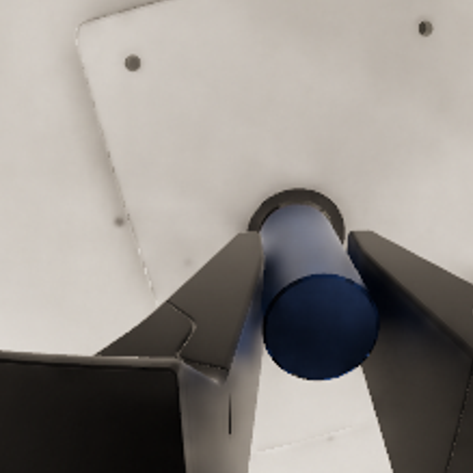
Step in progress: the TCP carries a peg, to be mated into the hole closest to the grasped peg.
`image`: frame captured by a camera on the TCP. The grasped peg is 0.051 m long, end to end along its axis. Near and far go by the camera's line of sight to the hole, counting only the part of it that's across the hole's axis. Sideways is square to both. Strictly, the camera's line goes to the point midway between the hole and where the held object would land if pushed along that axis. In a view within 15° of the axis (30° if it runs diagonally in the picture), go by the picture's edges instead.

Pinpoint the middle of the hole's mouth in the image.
(296, 236)
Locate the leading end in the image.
(296, 240)
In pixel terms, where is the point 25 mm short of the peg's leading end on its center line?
(307, 276)
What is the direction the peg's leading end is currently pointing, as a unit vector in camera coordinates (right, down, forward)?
[0.01, -0.09, 1.00]
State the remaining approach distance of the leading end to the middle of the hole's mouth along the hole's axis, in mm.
2.2 mm
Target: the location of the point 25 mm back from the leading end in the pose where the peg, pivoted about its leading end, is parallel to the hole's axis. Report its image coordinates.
(319, 289)
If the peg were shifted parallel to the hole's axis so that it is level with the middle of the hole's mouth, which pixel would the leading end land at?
(294, 236)
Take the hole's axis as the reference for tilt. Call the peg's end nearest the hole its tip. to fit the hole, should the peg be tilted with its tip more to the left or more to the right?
left
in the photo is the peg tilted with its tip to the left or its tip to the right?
right
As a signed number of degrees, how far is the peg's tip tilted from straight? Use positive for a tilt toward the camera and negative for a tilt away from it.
-8°
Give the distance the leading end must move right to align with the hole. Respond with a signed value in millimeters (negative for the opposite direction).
0.3
